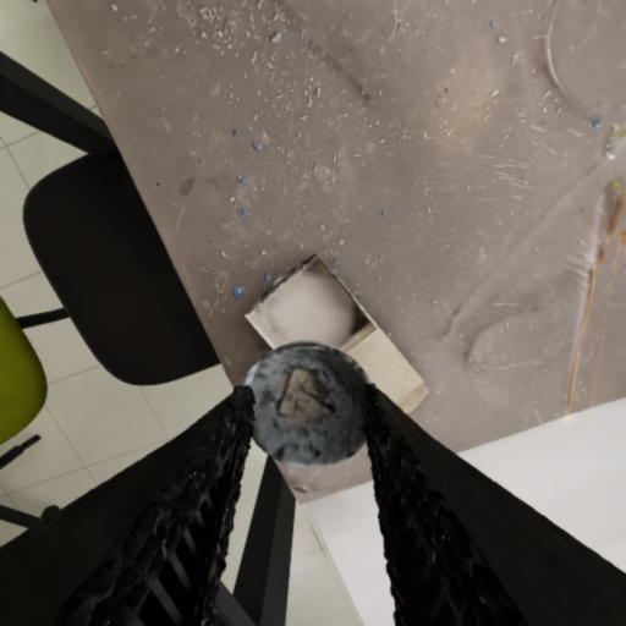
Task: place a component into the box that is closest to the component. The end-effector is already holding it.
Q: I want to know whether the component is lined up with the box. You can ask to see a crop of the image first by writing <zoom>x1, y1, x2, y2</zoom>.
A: <zoom>110, 110, 480, 480</zoom>
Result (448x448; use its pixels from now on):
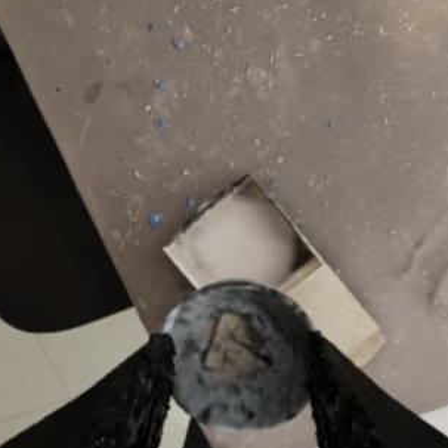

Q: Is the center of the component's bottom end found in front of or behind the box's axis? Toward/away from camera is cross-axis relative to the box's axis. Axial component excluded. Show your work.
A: Leading end at [239, 343], box at [244, 257]
Gap along the axis ≈ 33.6 mm
Pushed straight in, it lands at [241, 305]
Its miss has a component of 48.6 px away from the viewer
Scale that way ≈ 2.09 px/mm
Offset = 48.6 / 2.09 = 23.3 mm
Answer: behind
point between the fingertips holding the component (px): [240, 348]
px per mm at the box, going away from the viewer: 2.2
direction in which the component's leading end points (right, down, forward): [0.01, -0.10, 0.99]
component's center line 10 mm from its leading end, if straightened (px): [238, 358]
